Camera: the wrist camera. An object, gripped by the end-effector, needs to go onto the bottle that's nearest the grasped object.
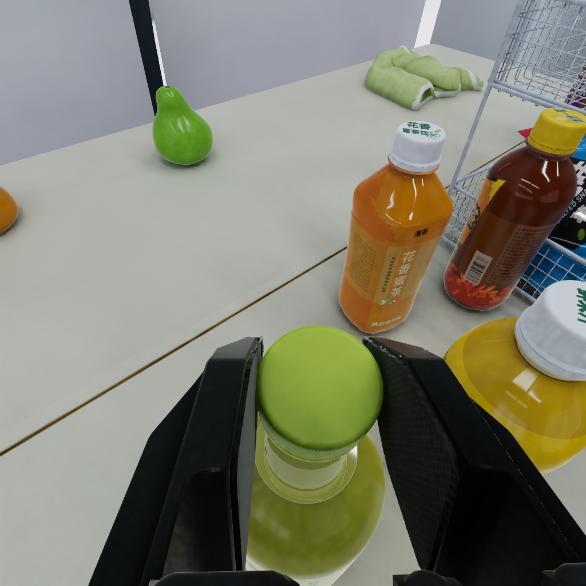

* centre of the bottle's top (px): [309, 422]
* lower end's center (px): [314, 402]
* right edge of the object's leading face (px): [369, 411]
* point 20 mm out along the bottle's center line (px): [313, 386]
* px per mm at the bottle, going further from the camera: 3.6
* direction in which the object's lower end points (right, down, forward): [-0.03, 0.51, 0.86]
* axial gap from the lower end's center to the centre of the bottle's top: 6 mm
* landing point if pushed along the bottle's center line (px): [312, 412]
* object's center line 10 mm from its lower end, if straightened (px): [316, 383]
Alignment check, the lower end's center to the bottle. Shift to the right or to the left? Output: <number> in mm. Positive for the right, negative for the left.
-1
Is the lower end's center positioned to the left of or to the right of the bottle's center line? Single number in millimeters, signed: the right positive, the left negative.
1
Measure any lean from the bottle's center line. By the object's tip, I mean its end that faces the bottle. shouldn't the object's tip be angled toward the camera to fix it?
yes
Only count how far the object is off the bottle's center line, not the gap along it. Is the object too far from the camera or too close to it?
Too far from the camera, by 3 mm.
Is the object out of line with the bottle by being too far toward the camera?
No
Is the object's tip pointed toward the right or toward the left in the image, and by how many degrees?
Toward the left, 2.1°
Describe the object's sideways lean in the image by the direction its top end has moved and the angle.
Right, 2.1°
